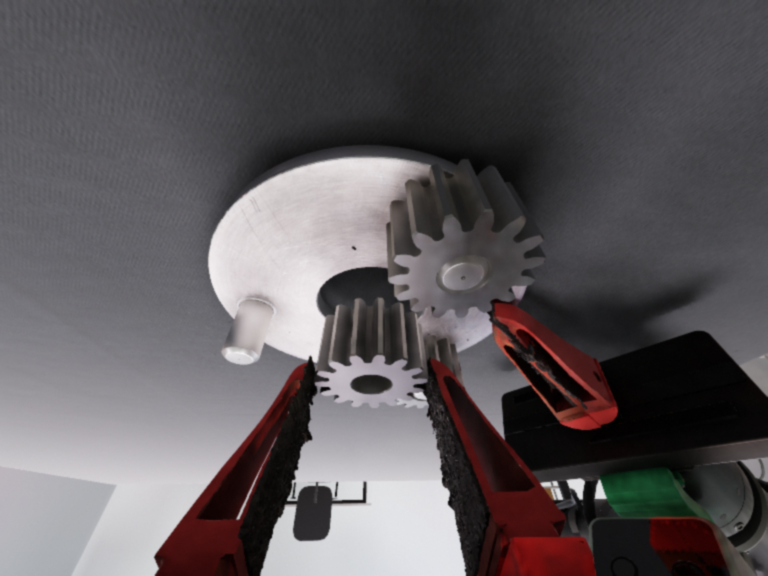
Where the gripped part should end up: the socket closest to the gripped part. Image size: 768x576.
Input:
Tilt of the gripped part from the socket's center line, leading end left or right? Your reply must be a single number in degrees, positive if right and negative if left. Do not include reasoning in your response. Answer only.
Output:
0
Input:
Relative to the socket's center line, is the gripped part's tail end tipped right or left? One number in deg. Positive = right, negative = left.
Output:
0
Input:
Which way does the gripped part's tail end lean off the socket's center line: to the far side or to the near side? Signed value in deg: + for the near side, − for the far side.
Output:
5
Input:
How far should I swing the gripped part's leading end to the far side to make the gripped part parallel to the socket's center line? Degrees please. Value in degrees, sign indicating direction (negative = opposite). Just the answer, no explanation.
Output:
-5
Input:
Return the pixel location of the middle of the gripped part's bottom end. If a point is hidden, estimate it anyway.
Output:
[372, 330]
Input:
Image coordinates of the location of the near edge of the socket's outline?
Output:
[373, 267]
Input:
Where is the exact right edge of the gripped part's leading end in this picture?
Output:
[421, 330]
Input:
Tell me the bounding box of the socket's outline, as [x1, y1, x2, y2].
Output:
[317, 267, 426, 334]
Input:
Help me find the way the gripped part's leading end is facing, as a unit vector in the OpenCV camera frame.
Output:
[-0.01, -0.70, 0.71]
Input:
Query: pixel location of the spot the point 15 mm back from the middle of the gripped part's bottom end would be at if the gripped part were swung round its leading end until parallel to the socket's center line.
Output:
[372, 362]
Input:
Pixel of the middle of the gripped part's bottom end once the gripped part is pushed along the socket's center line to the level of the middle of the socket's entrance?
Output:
[372, 306]
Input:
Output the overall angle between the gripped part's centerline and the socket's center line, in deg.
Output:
5
